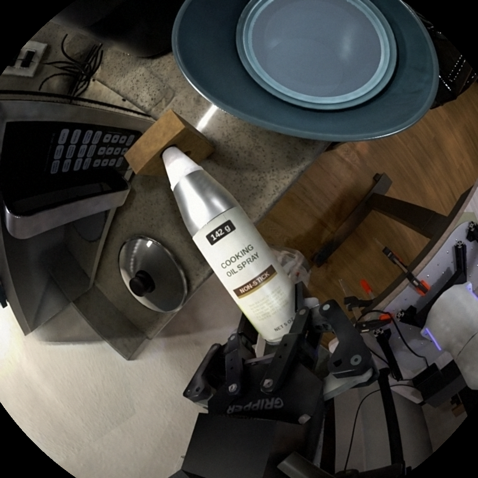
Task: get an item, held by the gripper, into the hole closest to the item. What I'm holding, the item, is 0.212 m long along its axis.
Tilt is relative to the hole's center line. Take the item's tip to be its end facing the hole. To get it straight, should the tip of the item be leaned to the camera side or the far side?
Lean it 9° to the camera side.
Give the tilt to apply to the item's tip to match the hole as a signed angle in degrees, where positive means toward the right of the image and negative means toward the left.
-2°
